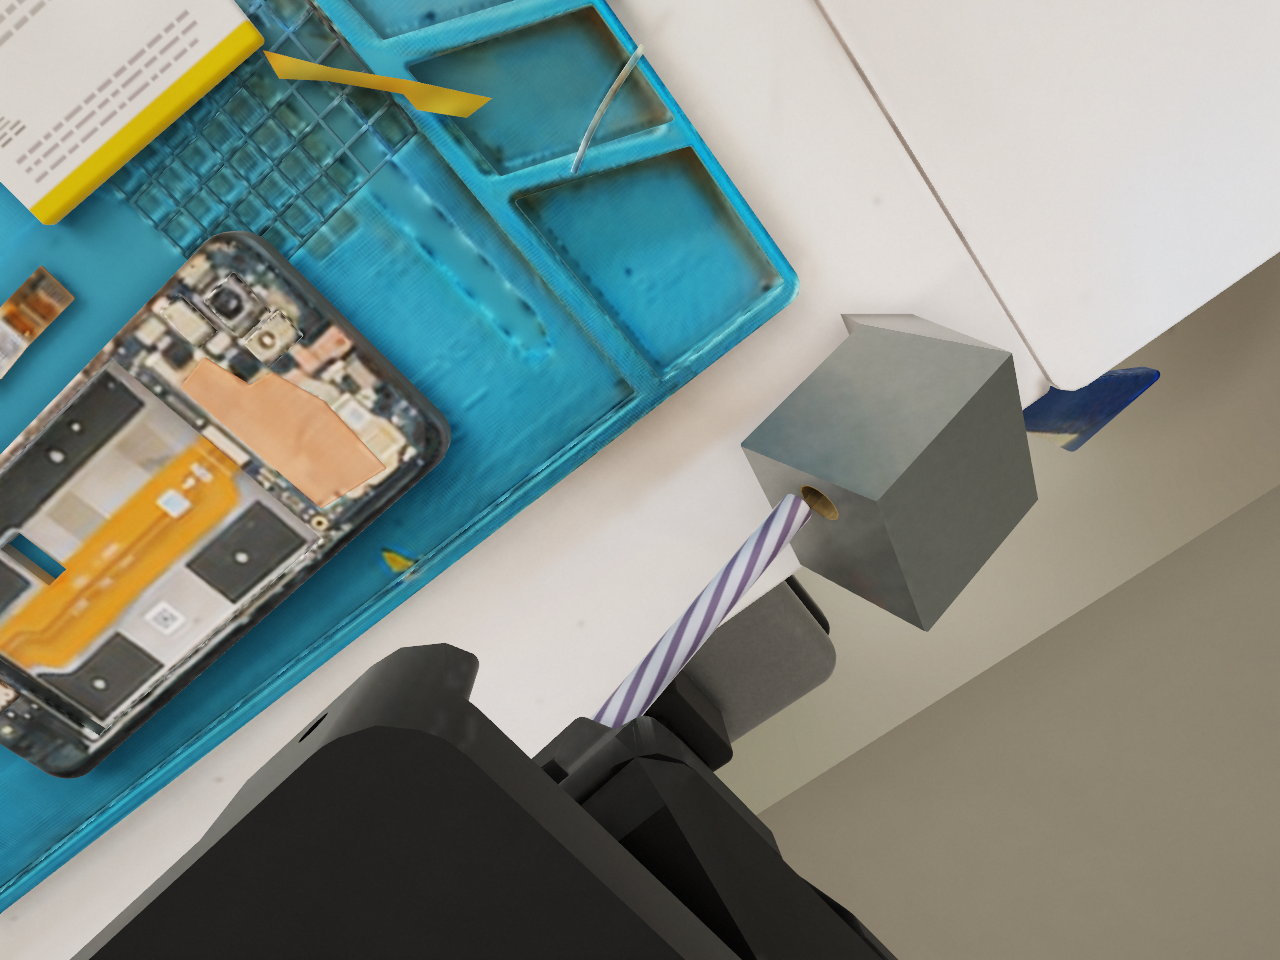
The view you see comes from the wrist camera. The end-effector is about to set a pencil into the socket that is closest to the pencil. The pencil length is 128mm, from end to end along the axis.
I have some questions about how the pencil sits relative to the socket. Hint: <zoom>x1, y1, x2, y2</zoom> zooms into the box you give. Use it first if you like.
<zoom>690, 390, 880, 580</zoom>
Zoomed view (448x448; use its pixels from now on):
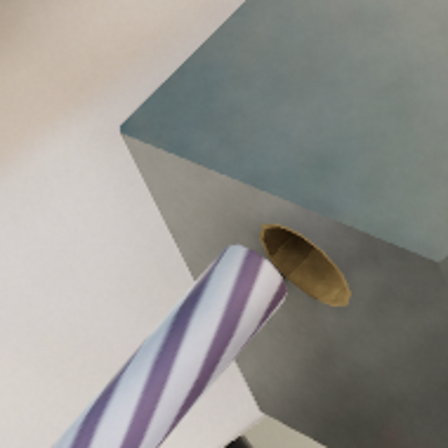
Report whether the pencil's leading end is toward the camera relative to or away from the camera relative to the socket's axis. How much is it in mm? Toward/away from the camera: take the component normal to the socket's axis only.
3.4 mm away
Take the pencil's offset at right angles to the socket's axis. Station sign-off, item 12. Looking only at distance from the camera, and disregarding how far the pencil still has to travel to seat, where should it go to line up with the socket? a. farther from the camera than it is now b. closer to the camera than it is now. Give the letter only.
b
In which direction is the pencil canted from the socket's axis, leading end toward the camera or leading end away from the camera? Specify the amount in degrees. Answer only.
3 degrees away
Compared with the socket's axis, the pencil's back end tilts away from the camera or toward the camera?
Toward
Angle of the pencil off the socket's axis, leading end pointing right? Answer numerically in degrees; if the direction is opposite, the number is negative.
-2
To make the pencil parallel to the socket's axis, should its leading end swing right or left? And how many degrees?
2 degrees right
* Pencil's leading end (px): [257, 270]
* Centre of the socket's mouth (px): [304, 265]
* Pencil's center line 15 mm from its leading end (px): [162, 381]
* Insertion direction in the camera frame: [0.70, -0.67, 0.25]
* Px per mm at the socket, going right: 10.8
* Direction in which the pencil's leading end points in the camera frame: [0.66, -0.68, 0.31]
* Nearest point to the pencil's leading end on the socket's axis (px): [289, 281]
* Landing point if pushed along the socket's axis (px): [272, 254]
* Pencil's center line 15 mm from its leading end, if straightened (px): [155, 378]
